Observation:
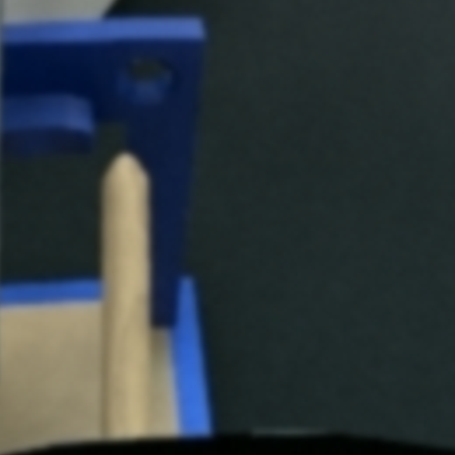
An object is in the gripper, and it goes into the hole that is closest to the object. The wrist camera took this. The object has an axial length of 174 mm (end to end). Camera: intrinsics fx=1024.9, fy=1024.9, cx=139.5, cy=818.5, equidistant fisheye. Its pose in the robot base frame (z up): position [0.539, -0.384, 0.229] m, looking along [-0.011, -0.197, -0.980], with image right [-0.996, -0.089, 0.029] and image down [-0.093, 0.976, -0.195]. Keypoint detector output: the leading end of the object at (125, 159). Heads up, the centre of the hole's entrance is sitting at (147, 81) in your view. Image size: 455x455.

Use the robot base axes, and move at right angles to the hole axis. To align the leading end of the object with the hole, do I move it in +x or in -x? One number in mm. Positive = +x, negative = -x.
-6
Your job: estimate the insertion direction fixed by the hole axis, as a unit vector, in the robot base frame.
[0.15, -0.99, 0.01]
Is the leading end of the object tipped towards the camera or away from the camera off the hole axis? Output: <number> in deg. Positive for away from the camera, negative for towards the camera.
-10
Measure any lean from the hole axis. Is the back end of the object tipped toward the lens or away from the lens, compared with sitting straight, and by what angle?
Away from the lens, 10°
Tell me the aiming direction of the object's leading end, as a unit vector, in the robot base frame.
[0.10, -0.98, 0.19]
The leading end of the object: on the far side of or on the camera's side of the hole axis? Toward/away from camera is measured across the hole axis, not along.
camera's side
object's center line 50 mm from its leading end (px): (125, 395)
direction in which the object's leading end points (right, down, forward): [0.00, -1.00, 0.00]
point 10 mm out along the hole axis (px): (150, 110)
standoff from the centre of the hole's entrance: 27 mm
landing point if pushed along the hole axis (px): (117, 74)
